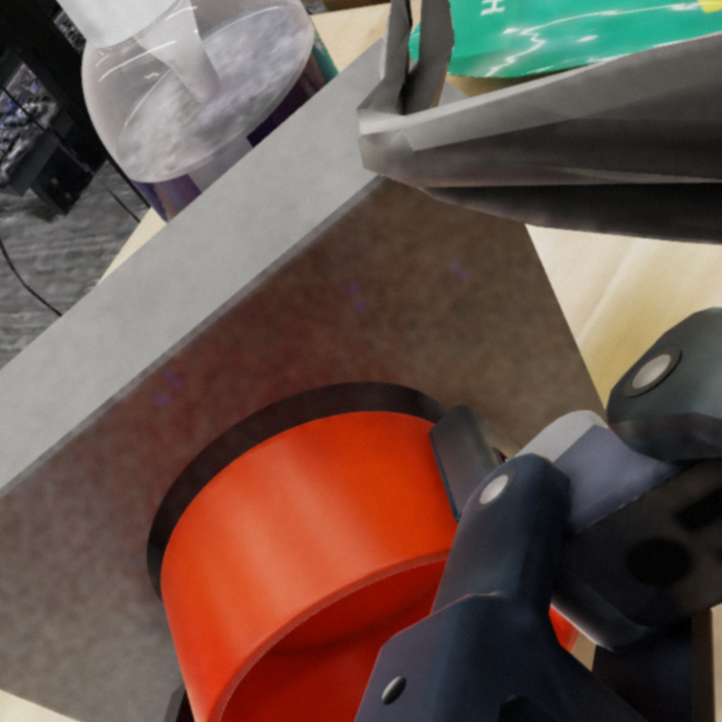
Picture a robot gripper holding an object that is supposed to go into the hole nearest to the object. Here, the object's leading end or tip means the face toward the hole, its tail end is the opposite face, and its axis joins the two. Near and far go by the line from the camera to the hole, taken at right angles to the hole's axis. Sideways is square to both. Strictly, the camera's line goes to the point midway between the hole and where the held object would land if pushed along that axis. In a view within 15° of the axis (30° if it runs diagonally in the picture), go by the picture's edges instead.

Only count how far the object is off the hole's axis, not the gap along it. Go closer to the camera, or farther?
Closer.

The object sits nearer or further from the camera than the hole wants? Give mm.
Further, 0.9 mm.
